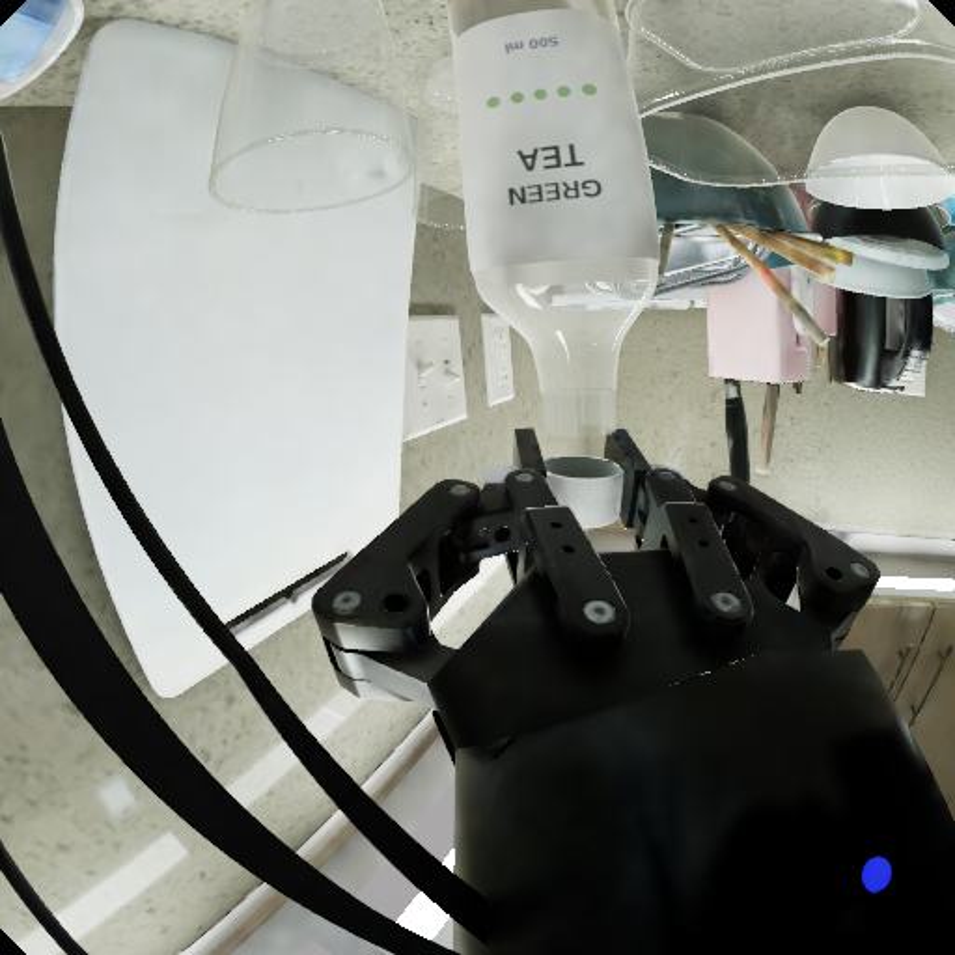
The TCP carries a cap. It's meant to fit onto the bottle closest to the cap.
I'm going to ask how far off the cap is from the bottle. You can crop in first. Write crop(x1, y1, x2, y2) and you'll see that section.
crop(510, 350, 700, 540)
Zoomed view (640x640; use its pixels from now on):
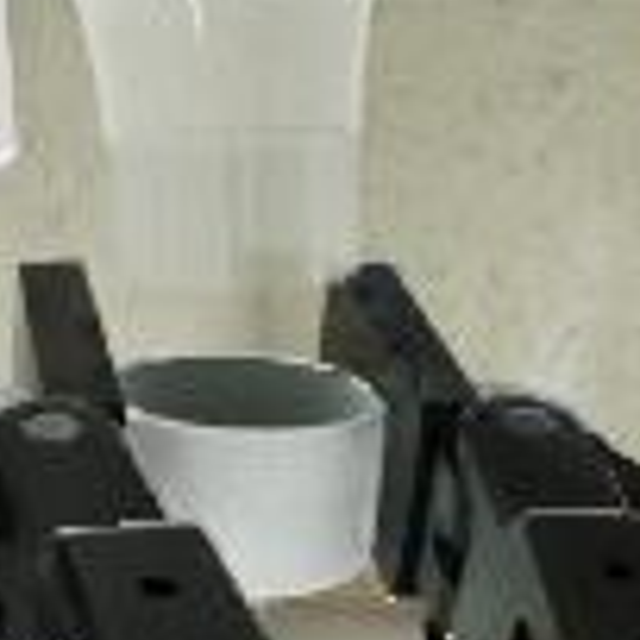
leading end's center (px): (238, 389)
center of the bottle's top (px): (237, 269)
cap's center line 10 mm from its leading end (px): (232, 482)
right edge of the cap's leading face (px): (386, 398)
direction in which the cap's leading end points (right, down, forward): [-0.01, -0.95, -0.31]
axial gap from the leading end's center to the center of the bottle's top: 11.1 mm
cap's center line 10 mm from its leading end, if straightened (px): (240, 483)
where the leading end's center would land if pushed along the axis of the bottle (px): (236, 282)
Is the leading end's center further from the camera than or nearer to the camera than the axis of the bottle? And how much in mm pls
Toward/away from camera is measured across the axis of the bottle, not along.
Can't tell exactly from this view: somewhere between 15.0 mm nearer and 1.0 mm nearer. A closer look or another angle would help.
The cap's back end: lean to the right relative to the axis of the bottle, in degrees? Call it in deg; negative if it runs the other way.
-4
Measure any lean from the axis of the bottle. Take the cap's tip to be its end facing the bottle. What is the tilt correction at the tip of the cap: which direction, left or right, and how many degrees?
Left, 4°
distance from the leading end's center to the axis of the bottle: 6.5 mm
